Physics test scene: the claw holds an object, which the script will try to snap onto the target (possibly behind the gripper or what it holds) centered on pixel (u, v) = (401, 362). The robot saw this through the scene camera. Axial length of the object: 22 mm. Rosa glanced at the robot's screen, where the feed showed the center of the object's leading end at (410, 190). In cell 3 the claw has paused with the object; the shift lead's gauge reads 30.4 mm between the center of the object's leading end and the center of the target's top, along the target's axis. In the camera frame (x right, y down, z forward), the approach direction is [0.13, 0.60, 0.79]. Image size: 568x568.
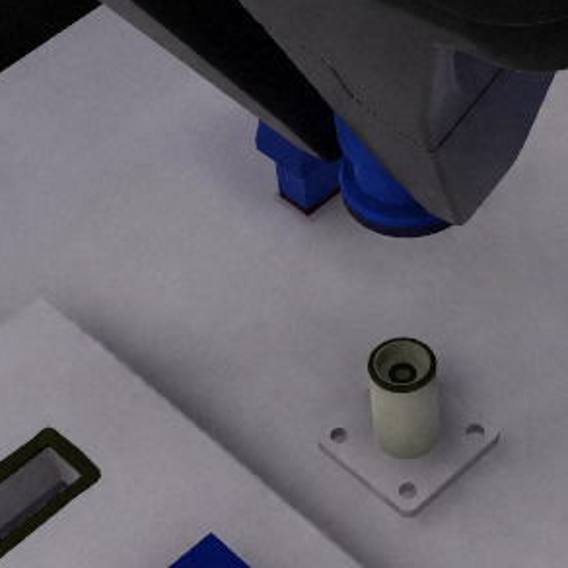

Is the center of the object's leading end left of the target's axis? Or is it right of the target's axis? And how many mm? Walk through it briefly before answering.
Bottom at (410, 190), target at (401, 362)
Gap along the axis ≈ 30.4 mm
Pushed straight on, it lands at (420, 365)
Its miss has a component of 18.8 px right
Scale that way ≈ 8.25 px/mm
Offset = 18.8 / 8.25 = 2.3 mm
Answer: Right, 2.3 mm

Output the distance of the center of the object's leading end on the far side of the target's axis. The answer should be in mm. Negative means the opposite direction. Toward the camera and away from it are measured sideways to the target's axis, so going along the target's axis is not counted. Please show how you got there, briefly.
Bottom at (410, 190), target at (401, 362)
Gap along the axis ≈ 30.4 mm
Pushed straight on, it lands at (420, 365)
Its miss has a component of 3.9 px towards the camera
Scale that way ≈ 6.46 px/mm
Offset = 3.9 / 6.46 = 0.6 mm
Answer: -0.6

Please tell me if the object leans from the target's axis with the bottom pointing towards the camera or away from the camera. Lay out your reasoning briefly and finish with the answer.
If it were straight, the object would be seen about 44° from end-on
It's seen about 42° from end-on
Its upper end leans 44 - 42 = 2° towards the camera, so its bottom points away from the camera
Answer: Away

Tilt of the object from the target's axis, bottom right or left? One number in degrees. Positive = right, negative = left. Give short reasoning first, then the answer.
Bottom at (410, 190)
10 mm back along its center line: (403, 124)
If it were straight, that would be at (405, 121)
The difference has a component of 2.8 px left
At about 9.91 px/mm, that's 2.8 / 9.91 = 0.3 mm
Its upper end leans asin(0.3 / 10) = 2° that way, so its bottom points right
Answer: +2
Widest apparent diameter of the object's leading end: 137 px
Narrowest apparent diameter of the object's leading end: 101 px
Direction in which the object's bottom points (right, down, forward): [0.16, 0.56, 0.81]
